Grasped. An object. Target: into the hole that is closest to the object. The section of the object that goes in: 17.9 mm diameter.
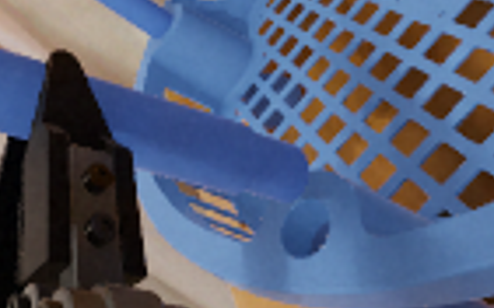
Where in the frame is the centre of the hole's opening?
x=304, y=227
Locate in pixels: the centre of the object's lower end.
x=289, y=173
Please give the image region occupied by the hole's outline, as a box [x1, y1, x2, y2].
[281, 199, 329, 258]
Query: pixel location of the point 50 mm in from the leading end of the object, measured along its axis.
x=149, y=133
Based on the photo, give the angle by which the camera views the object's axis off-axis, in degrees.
48°
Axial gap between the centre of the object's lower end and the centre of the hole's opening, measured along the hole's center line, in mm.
11.9 mm
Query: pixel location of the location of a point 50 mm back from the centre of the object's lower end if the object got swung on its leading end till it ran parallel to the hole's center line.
x=160, y=88
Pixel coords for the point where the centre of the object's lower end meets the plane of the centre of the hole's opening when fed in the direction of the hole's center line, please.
x=318, y=192
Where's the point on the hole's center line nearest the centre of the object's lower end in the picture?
x=274, y=208
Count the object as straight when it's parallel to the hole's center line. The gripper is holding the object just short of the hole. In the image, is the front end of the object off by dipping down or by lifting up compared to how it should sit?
up
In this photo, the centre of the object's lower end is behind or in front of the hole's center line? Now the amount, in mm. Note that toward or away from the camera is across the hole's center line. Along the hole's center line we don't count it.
Behind, 2.4 mm
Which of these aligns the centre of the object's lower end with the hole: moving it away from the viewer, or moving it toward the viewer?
Toward
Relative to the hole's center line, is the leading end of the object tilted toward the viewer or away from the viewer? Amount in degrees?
Away, 7°
